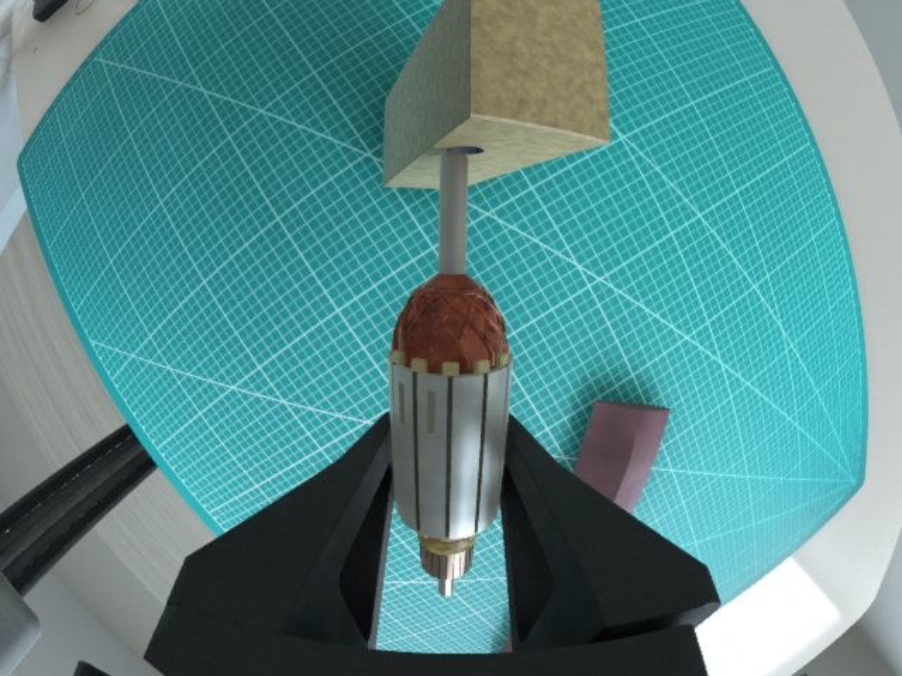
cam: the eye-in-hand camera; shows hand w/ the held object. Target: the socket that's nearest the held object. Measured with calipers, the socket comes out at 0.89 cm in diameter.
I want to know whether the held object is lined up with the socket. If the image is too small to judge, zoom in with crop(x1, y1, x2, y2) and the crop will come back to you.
crop(390, 110, 560, 280)
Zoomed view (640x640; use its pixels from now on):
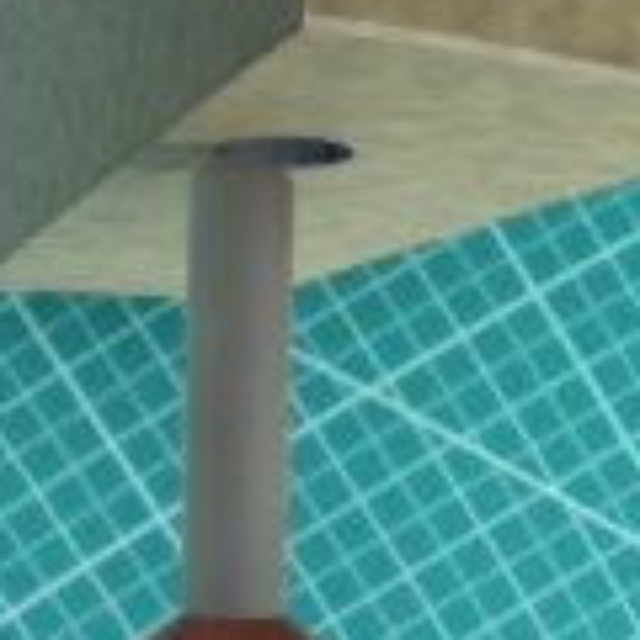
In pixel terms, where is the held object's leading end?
(241, 166)
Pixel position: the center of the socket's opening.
(283, 152)
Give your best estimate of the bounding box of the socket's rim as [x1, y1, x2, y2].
[212, 136, 353, 167]
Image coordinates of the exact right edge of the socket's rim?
(354, 154)
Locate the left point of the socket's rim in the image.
(211, 151)
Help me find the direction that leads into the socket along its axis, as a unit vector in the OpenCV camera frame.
[0.01, -0.97, -0.23]
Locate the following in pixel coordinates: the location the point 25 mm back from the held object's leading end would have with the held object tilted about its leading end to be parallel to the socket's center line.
(236, 558)
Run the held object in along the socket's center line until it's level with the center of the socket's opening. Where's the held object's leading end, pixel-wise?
(242, 144)
